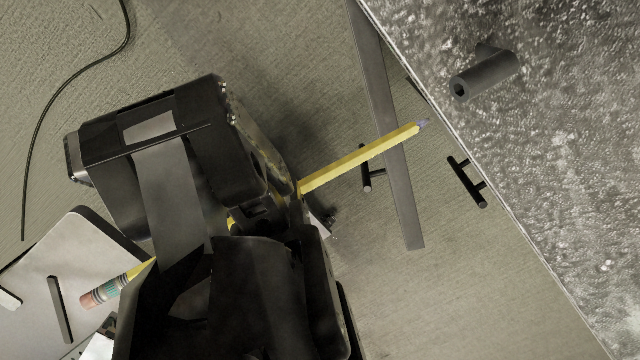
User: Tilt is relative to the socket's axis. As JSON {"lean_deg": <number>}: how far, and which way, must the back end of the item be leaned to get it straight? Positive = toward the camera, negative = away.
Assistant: {"lean_deg": -6}
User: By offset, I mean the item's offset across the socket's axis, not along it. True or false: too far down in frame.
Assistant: True
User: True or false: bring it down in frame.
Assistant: False
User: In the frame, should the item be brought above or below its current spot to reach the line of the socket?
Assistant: Above
